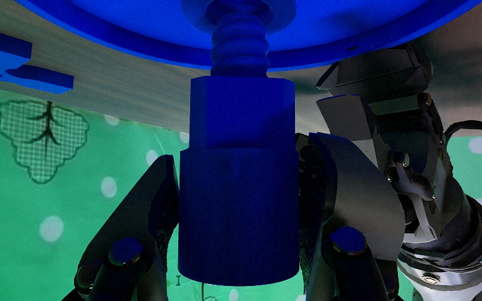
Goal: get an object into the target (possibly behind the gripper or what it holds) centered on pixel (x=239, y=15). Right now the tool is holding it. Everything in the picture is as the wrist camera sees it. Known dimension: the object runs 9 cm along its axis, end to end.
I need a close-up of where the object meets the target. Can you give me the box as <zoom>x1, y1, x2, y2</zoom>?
<zoom>110, 0, 370, 260</zoom>
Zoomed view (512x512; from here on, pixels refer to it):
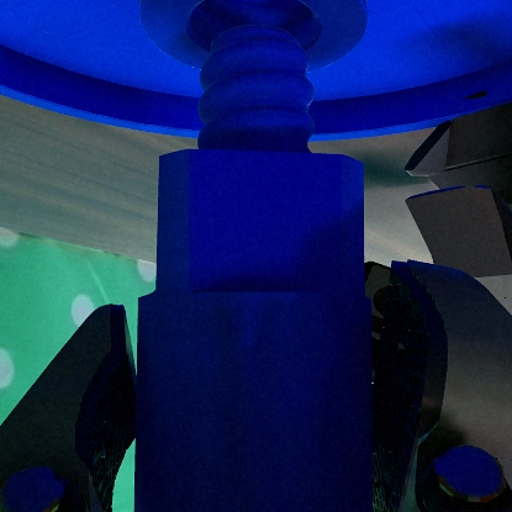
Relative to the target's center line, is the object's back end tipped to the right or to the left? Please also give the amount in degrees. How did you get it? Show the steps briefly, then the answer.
Leading end at [256, 44]
50 mm back along its center line: [254, 303]
If it were straight, that would be at [248, 302]
The difference has a component of 5.7 px to the right
At about 5.39 px/mm, that's 5.7 / 5.39 = 1.1 mm
Its back end leans asin(1.1 / 50) = 1° that way, so its leading end points to the left
Answer: Right, 1°
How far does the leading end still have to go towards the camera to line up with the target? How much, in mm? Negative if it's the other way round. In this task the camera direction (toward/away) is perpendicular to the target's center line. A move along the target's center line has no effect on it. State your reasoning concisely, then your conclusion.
Leading end at [256, 44], target at [254, 30]
Gap along the axis ≈ 3.2 mm
Pushed straight in, it lands at [256, 28]
Its miss has a component of 1.4 px nearer to the camera
Scale that way ≈ 2.68 px/mm
Offset = 1.4 / 2.68 = 0.5 mm
Answer: -0.5
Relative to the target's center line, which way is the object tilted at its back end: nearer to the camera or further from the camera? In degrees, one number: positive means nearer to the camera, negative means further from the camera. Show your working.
If it were straight, the object would be seen about 62° from end-on
It's seen about 65° from end-on
Its back end leans 65 - 62 = 3° further from the camera, so its leading end points nearer to the camera
Answer: -3
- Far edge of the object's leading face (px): [255, 63]
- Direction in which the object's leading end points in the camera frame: [0.01, -1.00, 0.07]
